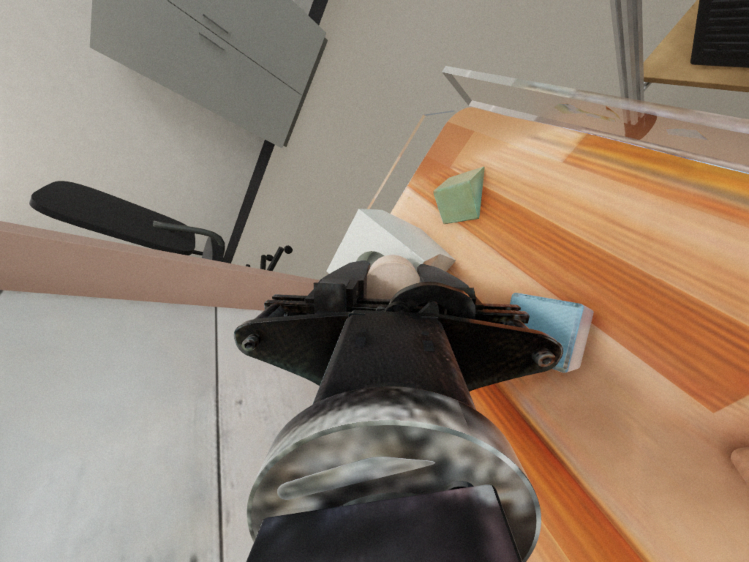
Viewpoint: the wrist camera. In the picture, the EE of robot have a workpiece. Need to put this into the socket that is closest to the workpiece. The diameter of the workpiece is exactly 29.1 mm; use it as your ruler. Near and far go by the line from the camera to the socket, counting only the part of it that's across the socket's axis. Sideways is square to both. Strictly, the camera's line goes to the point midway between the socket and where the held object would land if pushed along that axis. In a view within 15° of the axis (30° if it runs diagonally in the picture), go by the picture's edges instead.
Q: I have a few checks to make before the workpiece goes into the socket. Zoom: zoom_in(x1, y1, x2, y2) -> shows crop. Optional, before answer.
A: zoom_in(270, 190, 460, 380)
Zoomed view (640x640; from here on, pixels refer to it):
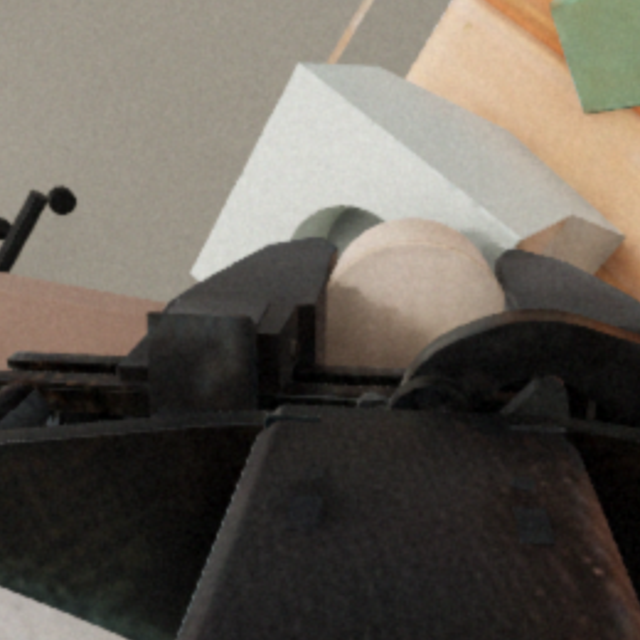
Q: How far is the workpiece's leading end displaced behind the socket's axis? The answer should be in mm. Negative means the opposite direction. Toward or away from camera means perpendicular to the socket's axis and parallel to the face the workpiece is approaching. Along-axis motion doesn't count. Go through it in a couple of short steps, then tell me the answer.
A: Leading end at (411, 300), socket at (347, 282)
Gap along the axis ≈ 9.1 mm
Pushed straight in, it lands at (432, 290)
Its miss has a component of 74.2 px toward the viewer
Scale that way ≈ 4.62 px/mm
Offset = 74.2 / 4.62 = 16.1 mm
So: -16.1
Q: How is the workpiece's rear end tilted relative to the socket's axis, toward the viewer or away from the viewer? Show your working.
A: Leading end at (411, 300)
30 mm back along its center line: (412, 344)
If it were straight, that would be at (323, 346)
The difference has a component of 70.7 px toward the viewer
At about 5.97 px/mm, that's 70.7 / 5.97 = 11.8 mm
Its rear end leans asin(11.8 / 30) = 23° that way, so its leading end points away from the viewer
So: Toward
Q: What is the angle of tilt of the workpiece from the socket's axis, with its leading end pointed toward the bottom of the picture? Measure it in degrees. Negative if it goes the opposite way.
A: -9
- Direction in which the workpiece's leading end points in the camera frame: [0.06, -0.21, 0.98]
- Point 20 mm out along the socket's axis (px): (291, 305)
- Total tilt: 25°
